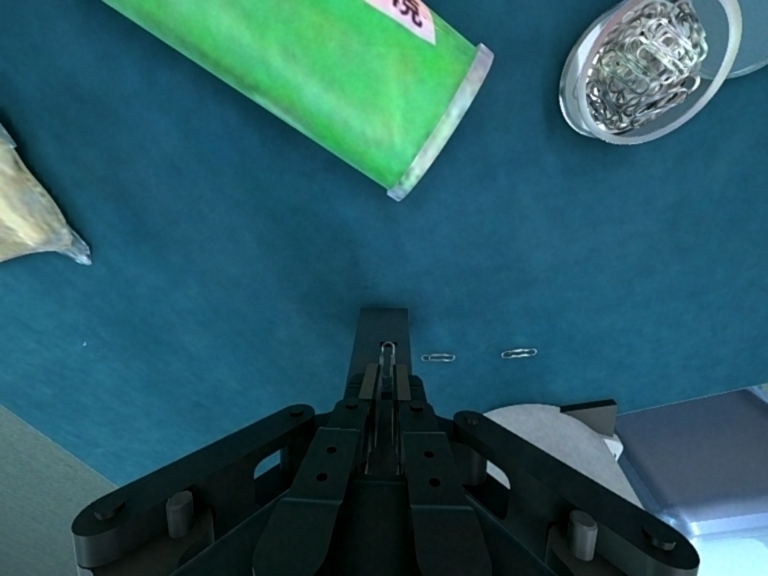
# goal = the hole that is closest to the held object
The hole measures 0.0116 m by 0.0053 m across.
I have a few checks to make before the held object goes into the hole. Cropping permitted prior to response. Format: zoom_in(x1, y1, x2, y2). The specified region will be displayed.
zoom_in(340, 330, 440, 430)
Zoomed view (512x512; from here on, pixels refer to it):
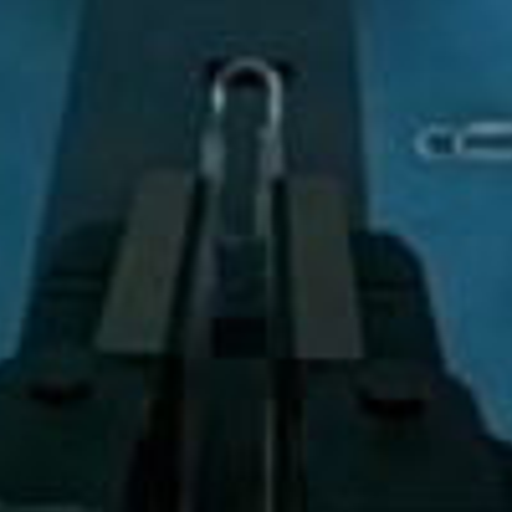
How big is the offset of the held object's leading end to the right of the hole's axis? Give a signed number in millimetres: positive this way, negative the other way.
0.1
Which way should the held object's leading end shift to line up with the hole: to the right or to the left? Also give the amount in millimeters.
0.1 mm left
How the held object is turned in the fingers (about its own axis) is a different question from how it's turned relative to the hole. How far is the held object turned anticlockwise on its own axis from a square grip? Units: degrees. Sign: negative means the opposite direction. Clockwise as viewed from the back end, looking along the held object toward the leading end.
5.5
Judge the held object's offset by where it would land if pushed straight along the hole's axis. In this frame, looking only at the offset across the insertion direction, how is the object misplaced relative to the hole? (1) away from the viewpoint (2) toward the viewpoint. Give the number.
1
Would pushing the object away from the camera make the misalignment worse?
Yes
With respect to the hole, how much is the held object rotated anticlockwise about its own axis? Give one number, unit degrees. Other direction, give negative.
5.1
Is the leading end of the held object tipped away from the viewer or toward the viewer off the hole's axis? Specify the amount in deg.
5.5 deg toward
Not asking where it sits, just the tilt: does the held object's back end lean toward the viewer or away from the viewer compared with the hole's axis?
Away
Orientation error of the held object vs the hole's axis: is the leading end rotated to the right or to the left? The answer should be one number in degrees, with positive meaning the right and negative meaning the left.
-0.6
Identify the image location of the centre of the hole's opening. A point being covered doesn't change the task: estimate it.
(238, 336)
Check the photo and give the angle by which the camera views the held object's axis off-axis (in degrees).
48.6
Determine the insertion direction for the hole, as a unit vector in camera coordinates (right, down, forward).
[0.00, 0.88, 0.48]
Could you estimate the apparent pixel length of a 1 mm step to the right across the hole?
9.8
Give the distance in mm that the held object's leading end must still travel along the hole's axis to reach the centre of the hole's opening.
4.1 mm
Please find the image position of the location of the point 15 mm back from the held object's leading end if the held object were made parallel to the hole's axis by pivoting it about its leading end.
(240, 184)
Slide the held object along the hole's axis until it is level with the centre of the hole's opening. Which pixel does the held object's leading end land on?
(239, 324)
